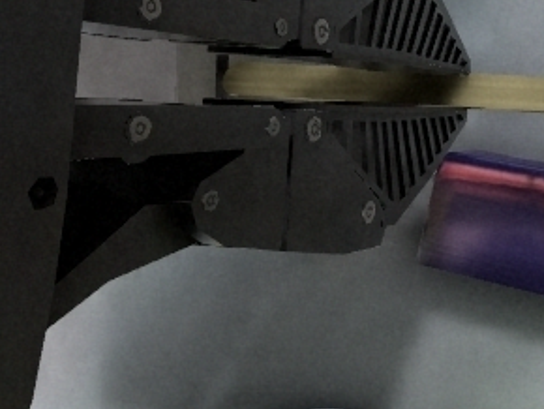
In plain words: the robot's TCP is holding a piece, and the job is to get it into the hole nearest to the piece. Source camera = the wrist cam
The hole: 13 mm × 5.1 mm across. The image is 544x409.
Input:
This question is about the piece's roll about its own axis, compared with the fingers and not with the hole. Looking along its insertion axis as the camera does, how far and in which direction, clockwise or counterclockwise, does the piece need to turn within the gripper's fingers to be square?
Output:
It needs to turn 19.1° counterclockwise in the fingers.
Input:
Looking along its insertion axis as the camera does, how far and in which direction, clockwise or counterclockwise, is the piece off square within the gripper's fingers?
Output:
It's 19.1° clockwise off square in the fingers.
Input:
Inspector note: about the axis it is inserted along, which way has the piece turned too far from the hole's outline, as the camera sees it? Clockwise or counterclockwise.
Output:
clockwise
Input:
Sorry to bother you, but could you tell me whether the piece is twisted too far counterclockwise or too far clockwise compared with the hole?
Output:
Clockwise
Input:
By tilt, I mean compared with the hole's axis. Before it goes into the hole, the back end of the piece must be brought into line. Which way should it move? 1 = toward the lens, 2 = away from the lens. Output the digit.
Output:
2
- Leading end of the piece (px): (225, 78)
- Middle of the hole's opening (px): (221, 78)
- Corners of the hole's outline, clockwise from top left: (216, 54), (228, 54), (227, 102), (214, 102)
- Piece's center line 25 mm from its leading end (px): (313, 82)
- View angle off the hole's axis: 56.7°
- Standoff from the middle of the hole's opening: 0.10 cm
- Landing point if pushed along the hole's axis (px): (221, 78)
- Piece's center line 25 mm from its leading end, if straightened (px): (315, 82)
